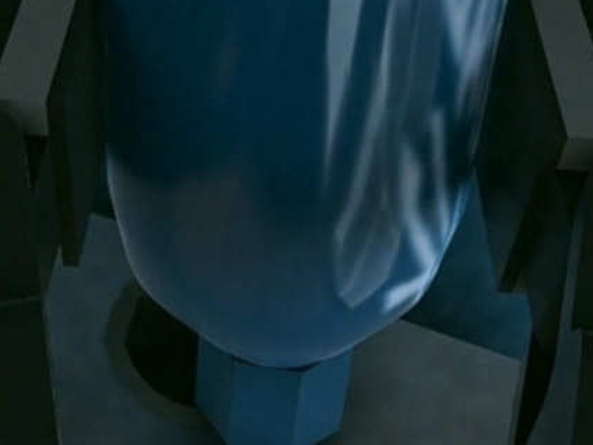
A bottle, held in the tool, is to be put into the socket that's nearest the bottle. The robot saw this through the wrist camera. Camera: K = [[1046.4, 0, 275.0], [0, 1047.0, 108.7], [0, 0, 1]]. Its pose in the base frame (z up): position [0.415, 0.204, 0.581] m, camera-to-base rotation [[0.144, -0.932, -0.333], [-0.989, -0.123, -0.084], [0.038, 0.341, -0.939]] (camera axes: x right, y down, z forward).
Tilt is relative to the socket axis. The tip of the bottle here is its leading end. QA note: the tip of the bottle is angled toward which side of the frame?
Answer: Right

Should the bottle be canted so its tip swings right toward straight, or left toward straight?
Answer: Left

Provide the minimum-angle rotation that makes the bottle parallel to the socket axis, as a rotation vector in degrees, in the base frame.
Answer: [3, -5, -12]

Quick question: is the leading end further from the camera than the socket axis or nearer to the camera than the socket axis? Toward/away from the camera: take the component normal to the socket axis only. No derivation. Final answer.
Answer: Nearer

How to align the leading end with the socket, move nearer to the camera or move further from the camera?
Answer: Further

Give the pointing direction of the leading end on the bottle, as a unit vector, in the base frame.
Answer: [-0.97, -0.08, -0.23]

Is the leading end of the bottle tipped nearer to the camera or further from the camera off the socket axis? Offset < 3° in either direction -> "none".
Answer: none

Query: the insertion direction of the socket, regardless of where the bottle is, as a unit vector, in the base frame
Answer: [-0.94, 0.14, -0.32]

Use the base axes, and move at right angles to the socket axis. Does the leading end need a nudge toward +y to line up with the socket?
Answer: Yes
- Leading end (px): (271, 393)
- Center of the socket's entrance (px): (202, 342)
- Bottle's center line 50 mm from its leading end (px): (299, 92)
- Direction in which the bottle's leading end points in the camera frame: [-0.07, 0.83, 0.55]
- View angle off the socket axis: 40.3°
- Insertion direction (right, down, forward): [-0.28, 0.75, 0.60]
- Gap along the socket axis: 2.8 mm
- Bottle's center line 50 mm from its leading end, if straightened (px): (398, 129)
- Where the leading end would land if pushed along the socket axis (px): (266, 405)
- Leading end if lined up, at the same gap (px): (207, 330)
